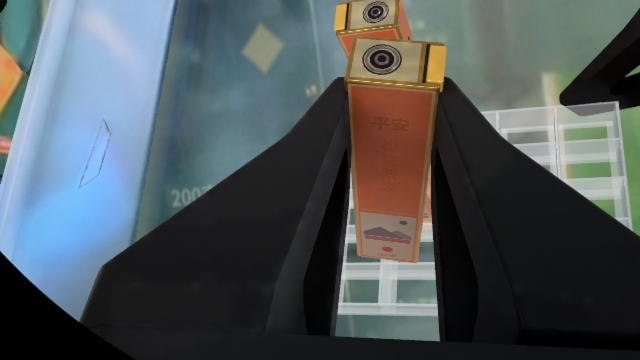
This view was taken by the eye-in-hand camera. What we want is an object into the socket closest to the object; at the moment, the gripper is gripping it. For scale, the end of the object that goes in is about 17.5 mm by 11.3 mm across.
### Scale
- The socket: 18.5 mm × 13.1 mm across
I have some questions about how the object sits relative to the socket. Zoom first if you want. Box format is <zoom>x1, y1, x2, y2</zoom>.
<zoom>210, 100, 470, 360</zoom>
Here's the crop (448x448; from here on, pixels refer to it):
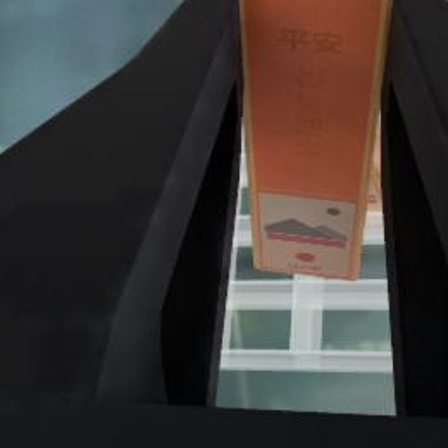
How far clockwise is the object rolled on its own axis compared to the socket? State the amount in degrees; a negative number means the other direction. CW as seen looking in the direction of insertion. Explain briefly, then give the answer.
Across its lower end, its midline runs from [258, 239] to [360, 252]
Matched to the socket, that would run from [257, 242] to [360, 249]
So it's rolled about 4° clockwise
=> 4
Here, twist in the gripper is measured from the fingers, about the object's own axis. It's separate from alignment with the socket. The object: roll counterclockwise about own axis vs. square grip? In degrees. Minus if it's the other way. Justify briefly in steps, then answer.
Across its lower end, its midline runs from [258, 239] to [360, 252]
Square in the fingers, that would run from [257, 244] to [360, 248]
So it's rolled about 6° clockwise
=> -6
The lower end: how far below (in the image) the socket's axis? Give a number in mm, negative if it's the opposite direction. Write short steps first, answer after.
Lower end at [308, 246], socket at [343, 316]
Gap along the axis ≈ 28.7 mm
Pushed straight in, it lands at [341, 295]
Its miss has a component of 20.8 px up in the image
Scale that way ≈ 5.07 px/mm
Offset = 20.8 / 5.07 = 4.1 mm
=> -4.1
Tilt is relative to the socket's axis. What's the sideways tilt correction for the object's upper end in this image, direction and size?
Left, 14°
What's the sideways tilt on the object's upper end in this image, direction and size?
Right, 14°
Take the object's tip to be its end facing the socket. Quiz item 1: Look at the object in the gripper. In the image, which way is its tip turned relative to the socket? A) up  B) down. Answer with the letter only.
B
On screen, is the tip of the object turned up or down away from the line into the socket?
down
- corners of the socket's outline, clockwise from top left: [297, 283], [392, 283], [391, 351], [293, 349]
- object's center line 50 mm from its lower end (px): [313, 88]
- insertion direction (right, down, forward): [0.31, 0.41, 0.86]
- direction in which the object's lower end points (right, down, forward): [0.08, 0.50, 0.86]
